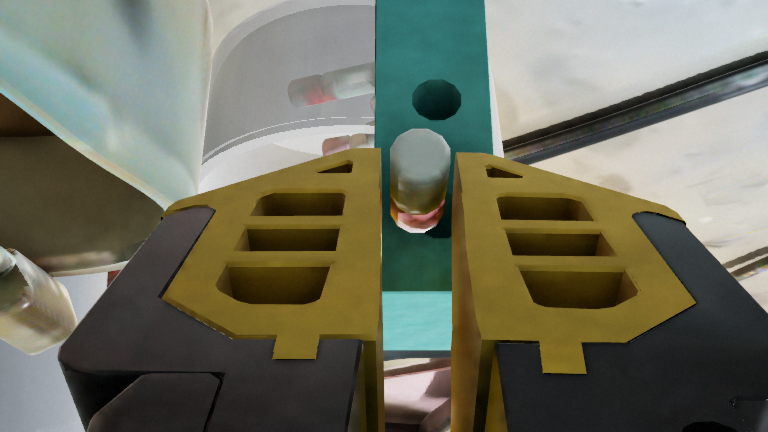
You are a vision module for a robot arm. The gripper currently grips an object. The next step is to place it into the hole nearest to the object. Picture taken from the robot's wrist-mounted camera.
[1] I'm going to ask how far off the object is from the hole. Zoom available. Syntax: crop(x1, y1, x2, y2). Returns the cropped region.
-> crop(300, 80, 570, 350)
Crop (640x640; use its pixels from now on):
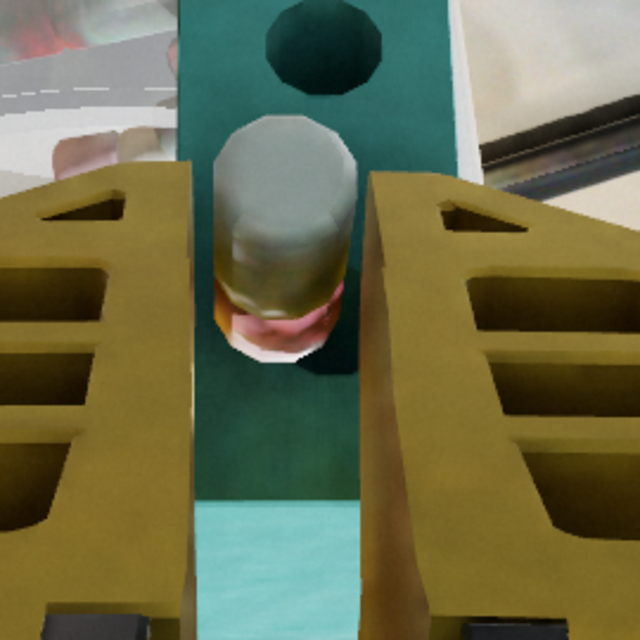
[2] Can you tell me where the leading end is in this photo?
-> [276, 308]
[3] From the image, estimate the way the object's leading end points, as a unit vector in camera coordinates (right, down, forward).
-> [0.01, 0.33, 0.94]
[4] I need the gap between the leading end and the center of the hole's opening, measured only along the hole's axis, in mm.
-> 10.1 mm
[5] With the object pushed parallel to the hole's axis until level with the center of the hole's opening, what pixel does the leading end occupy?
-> [272, 372]
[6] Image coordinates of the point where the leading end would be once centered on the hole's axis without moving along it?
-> [338, 253]
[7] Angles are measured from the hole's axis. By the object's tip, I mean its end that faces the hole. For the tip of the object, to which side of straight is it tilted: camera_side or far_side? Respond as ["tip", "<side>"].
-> ["tip", "far_side"]
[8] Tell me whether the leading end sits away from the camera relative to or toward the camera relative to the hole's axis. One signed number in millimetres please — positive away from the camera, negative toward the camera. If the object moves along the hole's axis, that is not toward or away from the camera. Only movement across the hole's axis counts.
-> -4.5
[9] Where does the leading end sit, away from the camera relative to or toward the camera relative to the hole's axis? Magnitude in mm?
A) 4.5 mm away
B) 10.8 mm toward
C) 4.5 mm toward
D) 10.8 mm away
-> C
